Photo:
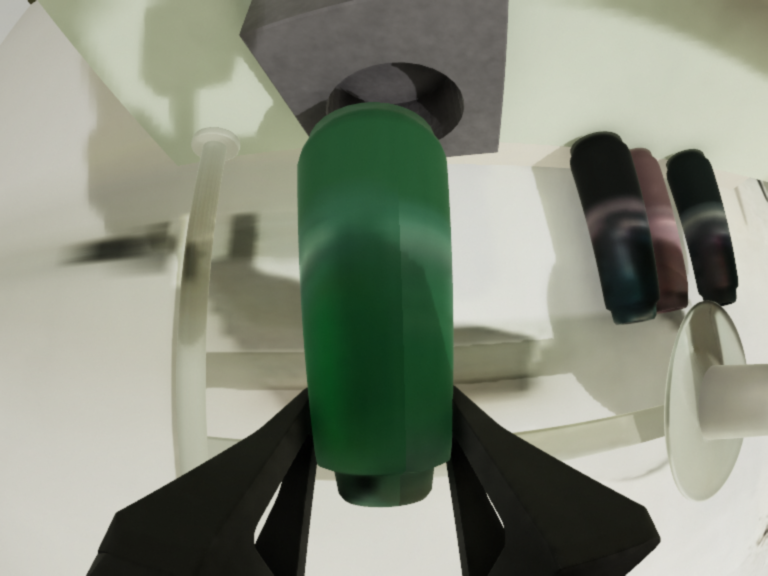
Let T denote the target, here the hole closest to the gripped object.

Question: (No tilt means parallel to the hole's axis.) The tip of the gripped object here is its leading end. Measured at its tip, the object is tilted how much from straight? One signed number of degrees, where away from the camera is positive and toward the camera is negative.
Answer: +5°
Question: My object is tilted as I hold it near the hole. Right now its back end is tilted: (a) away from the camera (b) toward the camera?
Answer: b
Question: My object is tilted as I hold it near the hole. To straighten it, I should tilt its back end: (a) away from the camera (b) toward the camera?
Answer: a
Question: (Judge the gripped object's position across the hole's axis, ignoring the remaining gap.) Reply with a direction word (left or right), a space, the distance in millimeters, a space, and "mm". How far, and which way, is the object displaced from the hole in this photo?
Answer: left 10 mm
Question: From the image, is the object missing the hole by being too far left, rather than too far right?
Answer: Yes
